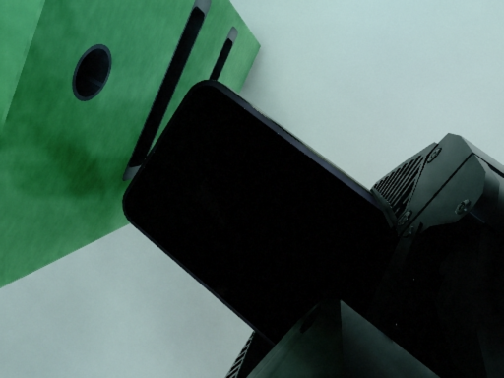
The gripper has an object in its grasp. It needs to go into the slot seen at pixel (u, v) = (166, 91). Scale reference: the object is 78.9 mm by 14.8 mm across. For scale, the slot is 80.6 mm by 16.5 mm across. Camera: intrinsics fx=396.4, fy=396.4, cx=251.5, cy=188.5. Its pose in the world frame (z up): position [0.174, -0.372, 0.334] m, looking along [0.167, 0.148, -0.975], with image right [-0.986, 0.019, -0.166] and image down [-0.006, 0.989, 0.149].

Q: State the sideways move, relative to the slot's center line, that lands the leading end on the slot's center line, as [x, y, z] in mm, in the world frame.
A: [-9.9, -19.5, -6.5]
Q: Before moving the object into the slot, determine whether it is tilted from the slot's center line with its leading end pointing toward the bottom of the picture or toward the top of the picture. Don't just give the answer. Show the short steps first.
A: Leading end at (161, 142)
50 mm back along its center line: (243, 208)
If it were straight, that would be at (255, 190)
The difference has a component of 20.0 px toward the bottom of the picture
At about 2.19 px/mm, that's 20.0 / 2.19 = 9.1 mm
Its back end leans asin(9.1 / 50) = 10° that way, so its leading end points toward the top of the picture
Answer: Up
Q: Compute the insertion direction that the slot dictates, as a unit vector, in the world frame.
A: [0.89, -0.45, 0.00]
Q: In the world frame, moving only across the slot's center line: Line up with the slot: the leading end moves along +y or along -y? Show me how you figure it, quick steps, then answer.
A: Move toward the bottom of the picture ≈ -22.6 mm, along [0.45, 0.88, 0.15]
Move to the far side ≈ 3.3 mm, along [0.07, 0.13, -0.99]
y: -22.6 × 0.88 + 3.3 × 0.13 = -19.5 mm
Answer: -y
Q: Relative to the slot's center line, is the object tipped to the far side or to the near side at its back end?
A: Near side
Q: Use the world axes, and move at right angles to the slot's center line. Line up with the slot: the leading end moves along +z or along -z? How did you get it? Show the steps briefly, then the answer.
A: Move toward the bottom of the picture ≈ -22.6 mm, along [0.45, 0.88, 0.15]
Move to the far side ≈ 3.3 mm, along [0.07, 0.13, -0.99]
z: -22.6 × 0.15 + 3.3 × -0.99 = -6.7 mm
Answer: -z
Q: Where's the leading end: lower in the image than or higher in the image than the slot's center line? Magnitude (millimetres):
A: Lower, 22.6 mm
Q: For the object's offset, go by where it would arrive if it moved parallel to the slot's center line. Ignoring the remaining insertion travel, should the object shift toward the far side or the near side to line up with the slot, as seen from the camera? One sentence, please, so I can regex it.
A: It should shift toward the far side.
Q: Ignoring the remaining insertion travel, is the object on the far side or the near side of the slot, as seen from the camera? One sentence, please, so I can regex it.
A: It is on the near side.
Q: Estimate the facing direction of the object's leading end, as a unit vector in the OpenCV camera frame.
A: [-0.77, -0.61, 0.17]
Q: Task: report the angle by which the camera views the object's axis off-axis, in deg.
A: 66°
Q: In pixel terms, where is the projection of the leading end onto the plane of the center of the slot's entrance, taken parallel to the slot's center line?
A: (143, 133)
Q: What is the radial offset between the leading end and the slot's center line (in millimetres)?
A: 22.8 mm
